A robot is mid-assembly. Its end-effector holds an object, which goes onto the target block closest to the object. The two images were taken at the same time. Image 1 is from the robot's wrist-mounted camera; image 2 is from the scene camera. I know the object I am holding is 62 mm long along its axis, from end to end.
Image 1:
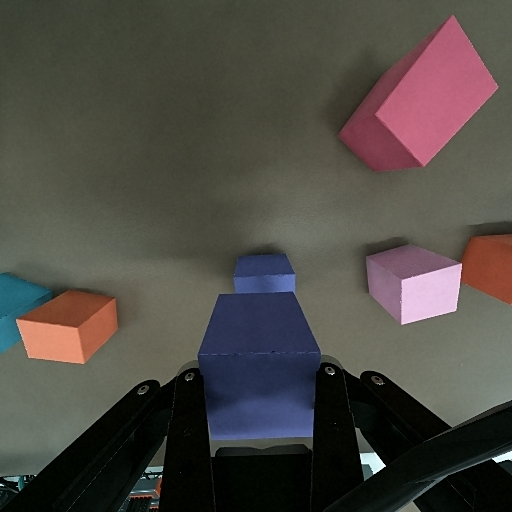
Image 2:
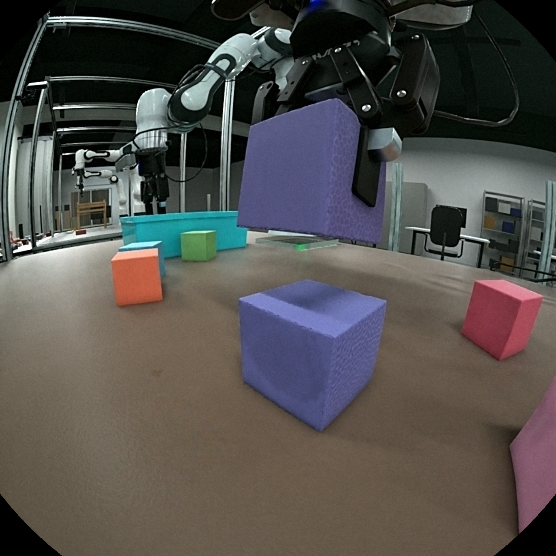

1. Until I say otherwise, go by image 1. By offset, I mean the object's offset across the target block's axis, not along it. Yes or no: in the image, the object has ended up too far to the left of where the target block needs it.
Yes
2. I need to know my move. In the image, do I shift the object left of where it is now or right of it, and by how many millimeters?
Right of it, 9.5 mm
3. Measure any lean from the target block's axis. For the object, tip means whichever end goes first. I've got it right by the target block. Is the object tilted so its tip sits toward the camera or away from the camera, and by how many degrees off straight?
Tip away from the camera, 6.9°
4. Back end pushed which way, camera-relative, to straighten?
Away from the camera.
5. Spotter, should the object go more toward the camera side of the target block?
No
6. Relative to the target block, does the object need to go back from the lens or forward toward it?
Back from the lens, 4.3 mm.
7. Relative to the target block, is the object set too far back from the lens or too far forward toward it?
Too far forward toward the lens, 4.3 mm.
